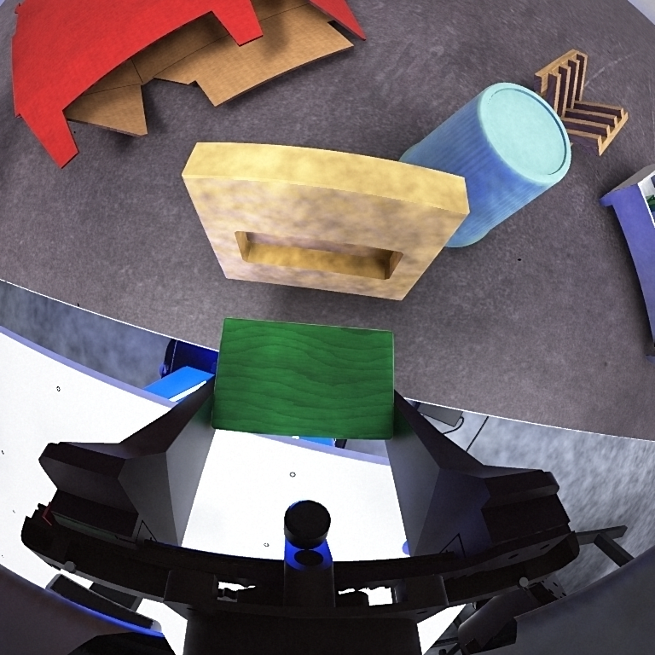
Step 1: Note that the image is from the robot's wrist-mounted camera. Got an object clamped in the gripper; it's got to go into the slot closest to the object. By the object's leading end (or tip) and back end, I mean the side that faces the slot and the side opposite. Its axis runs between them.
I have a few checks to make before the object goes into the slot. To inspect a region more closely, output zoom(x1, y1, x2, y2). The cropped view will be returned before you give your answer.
zoom(130, 160, 470, 500)
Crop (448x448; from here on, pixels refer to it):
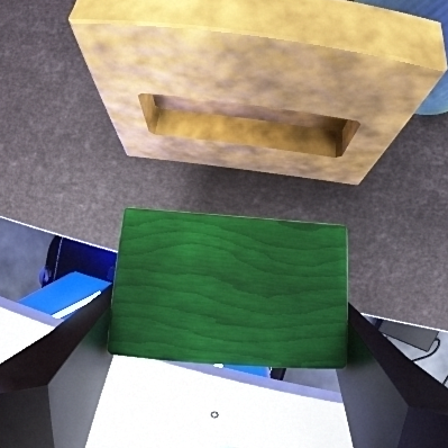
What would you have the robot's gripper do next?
Tilt the object's back end 3° to the left and 2° further from the camera, pivoting on its leading end. Shift the object 9.2 mm nearer to the camera. Then guide it straight in.
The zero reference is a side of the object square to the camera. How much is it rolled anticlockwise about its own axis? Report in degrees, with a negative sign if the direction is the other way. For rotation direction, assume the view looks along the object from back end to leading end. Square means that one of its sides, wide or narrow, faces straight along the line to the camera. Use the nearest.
-2
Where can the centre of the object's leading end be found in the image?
(234, 227)
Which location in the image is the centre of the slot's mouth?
(247, 126)
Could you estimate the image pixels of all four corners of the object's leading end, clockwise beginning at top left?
(123, 205), (348, 223), (327, 245), (136, 230)
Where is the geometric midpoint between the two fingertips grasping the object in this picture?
(229, 303)
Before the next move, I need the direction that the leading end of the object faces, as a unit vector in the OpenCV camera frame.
[0.05, -0.94, 0.33]
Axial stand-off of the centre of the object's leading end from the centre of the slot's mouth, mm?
34.0 mm
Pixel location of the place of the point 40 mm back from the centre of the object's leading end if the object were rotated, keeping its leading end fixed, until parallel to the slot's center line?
(219, 345)
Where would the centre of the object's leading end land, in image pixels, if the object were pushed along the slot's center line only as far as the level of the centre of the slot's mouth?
(246, 138)
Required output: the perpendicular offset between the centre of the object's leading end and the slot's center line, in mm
9.2 mm
